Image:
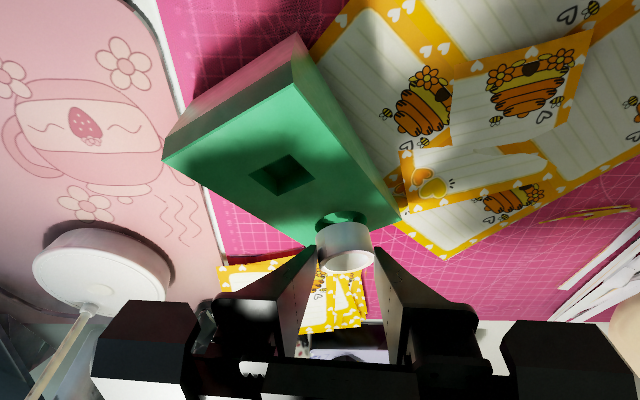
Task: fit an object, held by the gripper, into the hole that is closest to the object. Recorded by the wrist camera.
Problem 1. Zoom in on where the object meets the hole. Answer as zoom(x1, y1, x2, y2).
zoom(290, 160, 400, 270)
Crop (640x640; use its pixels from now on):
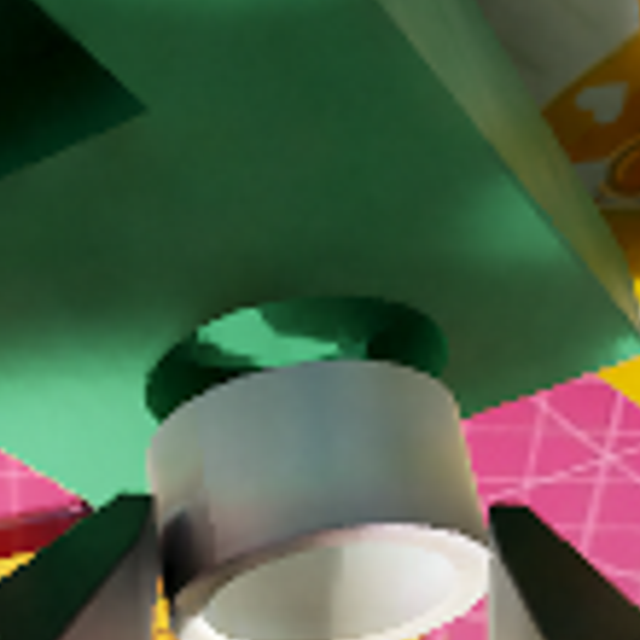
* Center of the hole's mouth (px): (296, 376)
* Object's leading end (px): (302, 440)
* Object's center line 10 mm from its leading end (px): (317, 522)
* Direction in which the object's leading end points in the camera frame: [-0.13, -0.82, 0.55]
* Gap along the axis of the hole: 10 mm
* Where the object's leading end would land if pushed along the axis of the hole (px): (288, 364)

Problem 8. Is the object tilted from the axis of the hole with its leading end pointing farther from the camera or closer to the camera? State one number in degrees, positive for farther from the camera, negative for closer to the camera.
1

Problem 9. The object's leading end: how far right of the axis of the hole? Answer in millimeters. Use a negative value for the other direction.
-1
